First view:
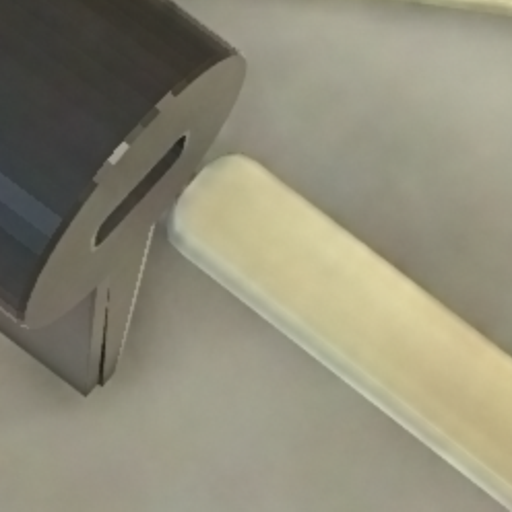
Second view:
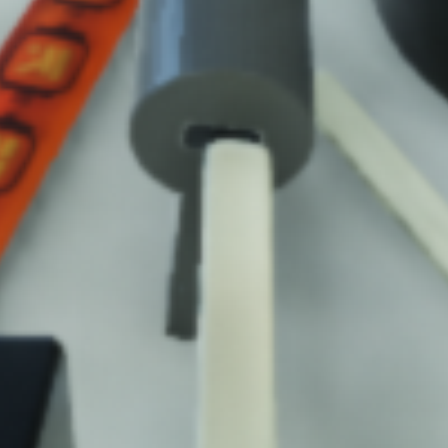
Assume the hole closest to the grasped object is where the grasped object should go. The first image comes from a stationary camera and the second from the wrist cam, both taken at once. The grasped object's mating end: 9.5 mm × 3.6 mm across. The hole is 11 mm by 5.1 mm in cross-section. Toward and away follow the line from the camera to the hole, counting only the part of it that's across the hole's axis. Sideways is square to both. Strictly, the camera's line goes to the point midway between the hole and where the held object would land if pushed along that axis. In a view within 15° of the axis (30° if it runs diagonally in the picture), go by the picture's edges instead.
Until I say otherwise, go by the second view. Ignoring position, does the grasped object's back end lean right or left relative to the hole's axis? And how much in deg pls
0°
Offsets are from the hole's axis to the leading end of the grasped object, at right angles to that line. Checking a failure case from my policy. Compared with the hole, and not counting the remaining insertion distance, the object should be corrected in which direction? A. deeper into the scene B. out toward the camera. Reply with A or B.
A
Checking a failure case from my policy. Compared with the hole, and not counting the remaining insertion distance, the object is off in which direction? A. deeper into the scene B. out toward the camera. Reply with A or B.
B
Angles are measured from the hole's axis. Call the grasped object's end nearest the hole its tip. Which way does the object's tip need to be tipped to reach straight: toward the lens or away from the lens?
Away from the lens, by 6°.
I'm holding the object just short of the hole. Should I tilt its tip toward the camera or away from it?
Away from the camera.
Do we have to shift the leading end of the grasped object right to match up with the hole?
No
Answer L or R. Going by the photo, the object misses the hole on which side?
R
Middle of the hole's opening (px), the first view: [140, 190]
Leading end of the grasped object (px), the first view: [191, 184]
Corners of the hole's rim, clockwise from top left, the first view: [187, 129], [182, 155], [93, 251], [97, 227]
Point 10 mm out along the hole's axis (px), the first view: [238, 262]
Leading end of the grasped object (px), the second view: [237, 145]
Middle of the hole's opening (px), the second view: [221, 139]
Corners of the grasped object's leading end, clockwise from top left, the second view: [208, 134], [270, 141], [266, 156], [205, 149]
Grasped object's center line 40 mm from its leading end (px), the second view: [236, 402]
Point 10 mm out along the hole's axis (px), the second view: [220, 191]
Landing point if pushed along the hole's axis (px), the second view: [237, 128]
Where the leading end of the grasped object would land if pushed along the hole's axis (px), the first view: [159, 160]
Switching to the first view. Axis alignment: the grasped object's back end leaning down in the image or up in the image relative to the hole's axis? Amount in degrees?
Down, 1°
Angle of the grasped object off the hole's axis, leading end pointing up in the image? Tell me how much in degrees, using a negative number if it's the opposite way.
1
